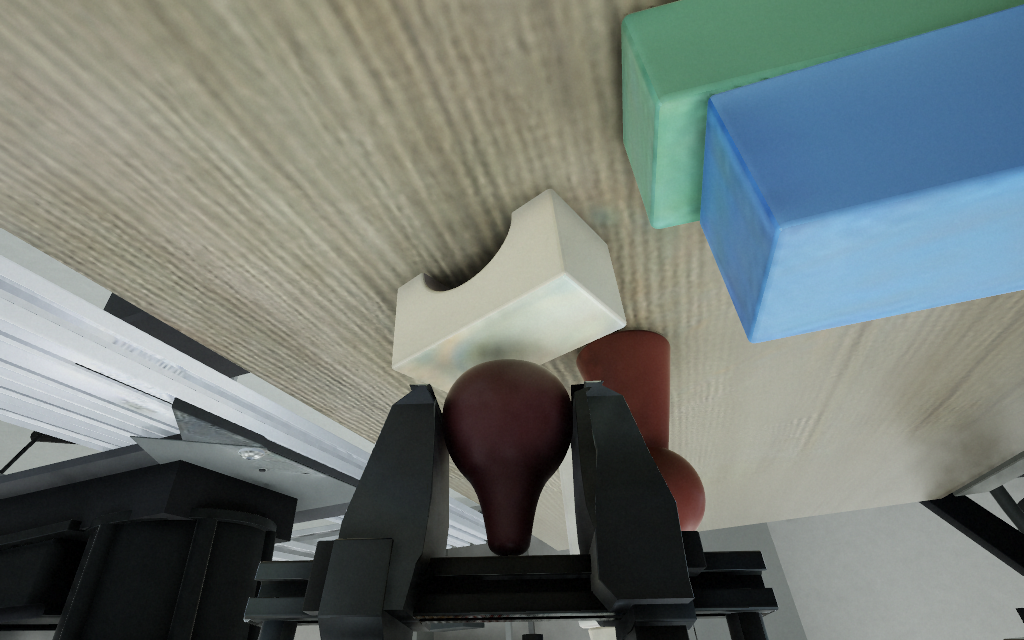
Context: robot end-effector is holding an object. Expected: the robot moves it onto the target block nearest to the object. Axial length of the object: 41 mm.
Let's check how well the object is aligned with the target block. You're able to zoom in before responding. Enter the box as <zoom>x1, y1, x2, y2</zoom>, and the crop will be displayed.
<zoom>300, 220, 720, 640</zoom>
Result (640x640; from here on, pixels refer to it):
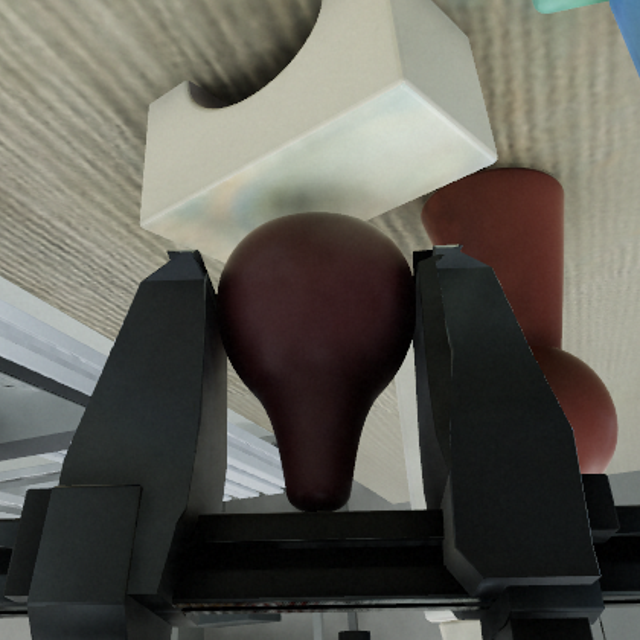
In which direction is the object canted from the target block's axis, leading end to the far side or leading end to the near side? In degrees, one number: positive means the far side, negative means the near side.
6.5
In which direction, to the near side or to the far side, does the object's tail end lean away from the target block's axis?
near side
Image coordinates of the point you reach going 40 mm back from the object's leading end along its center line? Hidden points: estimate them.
(318, 505)
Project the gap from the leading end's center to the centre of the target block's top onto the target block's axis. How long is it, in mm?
11 mm
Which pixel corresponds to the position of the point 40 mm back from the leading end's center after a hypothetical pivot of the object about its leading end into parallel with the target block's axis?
(334, 512)
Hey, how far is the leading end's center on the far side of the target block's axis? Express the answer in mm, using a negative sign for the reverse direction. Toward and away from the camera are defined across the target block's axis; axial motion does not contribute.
3
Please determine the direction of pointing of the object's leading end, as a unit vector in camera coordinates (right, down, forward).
[-0.01, -0.75, 0.66]
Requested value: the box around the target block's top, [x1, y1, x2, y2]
[135, 81, 502, 276]
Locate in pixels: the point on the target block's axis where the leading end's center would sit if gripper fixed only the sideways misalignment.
(316, 250)
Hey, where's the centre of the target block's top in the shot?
(312, 197)
